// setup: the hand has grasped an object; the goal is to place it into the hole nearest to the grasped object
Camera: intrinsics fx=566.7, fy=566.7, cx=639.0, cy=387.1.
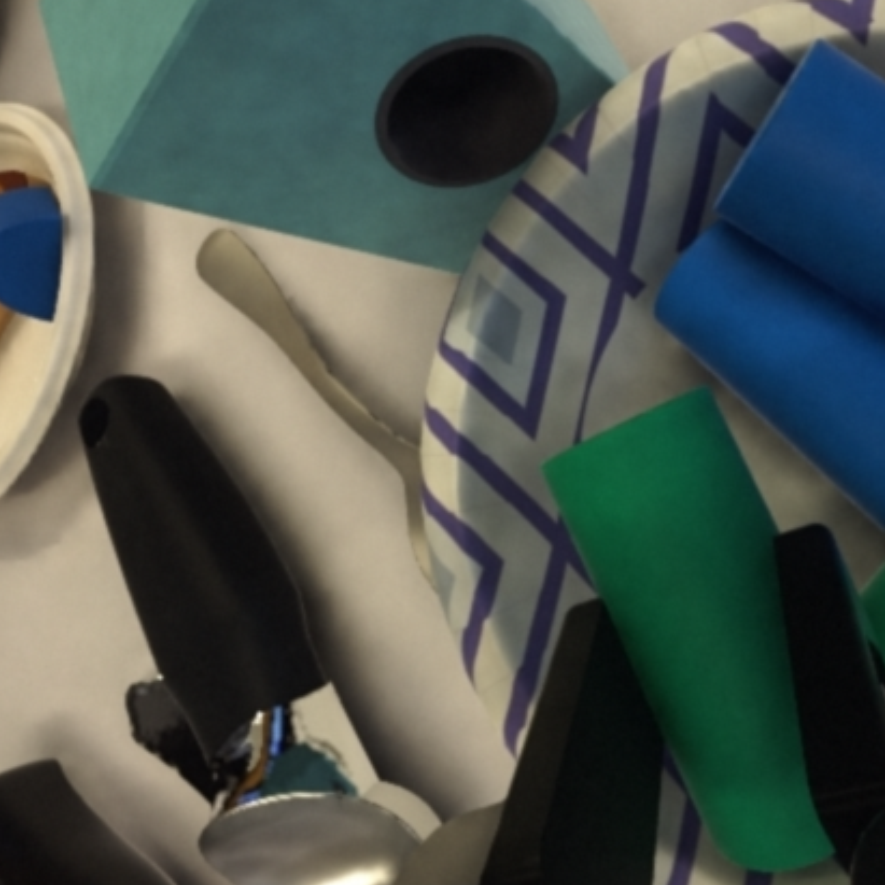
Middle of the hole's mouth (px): (472, 121)
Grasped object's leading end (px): (623, 424)
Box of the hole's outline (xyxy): [386, 46, 549, 180]
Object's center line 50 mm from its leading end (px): (770, 732)
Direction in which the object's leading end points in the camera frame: [-0.43, -0.90, 0.07]
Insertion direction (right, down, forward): [-0.44, -0.87, 0.23]
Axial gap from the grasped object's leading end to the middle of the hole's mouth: 61.1 mm
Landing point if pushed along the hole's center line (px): (475, 121)

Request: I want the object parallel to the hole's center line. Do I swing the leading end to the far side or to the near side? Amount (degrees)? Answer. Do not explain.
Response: Far side, 10°

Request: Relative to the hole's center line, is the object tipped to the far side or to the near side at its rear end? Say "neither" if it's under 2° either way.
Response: Far side

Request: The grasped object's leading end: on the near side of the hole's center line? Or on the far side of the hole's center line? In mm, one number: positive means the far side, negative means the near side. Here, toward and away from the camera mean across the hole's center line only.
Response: 0.2
